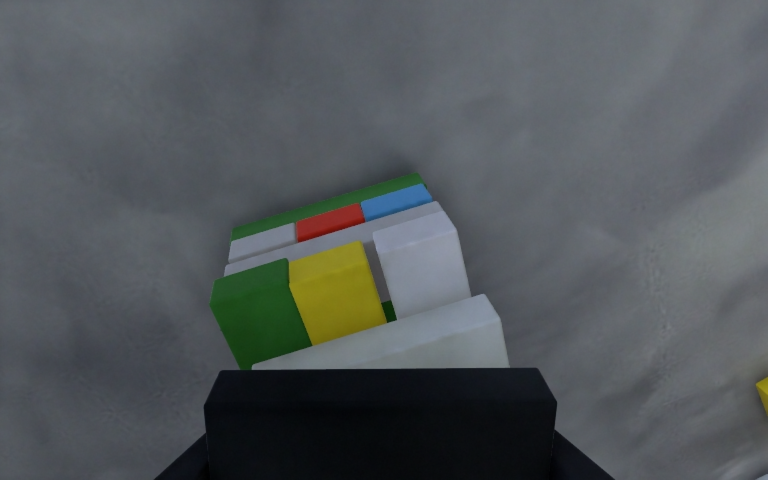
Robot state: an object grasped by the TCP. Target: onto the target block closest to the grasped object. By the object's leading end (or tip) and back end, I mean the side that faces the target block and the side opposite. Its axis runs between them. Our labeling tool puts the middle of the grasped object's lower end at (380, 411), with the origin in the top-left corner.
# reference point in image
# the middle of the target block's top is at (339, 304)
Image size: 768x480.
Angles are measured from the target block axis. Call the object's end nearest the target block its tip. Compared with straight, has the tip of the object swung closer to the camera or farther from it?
farther

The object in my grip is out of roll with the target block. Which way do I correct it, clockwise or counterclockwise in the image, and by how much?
Counterclockwise, by 16°.

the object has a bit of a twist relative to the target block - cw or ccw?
cw

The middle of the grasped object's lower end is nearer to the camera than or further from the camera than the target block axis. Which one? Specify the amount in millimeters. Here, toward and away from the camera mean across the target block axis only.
further, 5 mm

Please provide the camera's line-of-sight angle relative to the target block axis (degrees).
32°

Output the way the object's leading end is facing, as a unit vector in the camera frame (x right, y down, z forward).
[-0.03, -0.30, 0.95]

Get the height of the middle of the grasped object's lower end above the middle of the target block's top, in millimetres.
28 mm

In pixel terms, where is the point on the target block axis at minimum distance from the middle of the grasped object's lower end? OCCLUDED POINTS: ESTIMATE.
(355, 394)

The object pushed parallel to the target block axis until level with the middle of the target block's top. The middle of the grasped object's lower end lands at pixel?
(358, 319)

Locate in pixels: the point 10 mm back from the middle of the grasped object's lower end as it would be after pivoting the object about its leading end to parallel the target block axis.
(390, 457)

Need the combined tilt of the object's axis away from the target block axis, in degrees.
11°
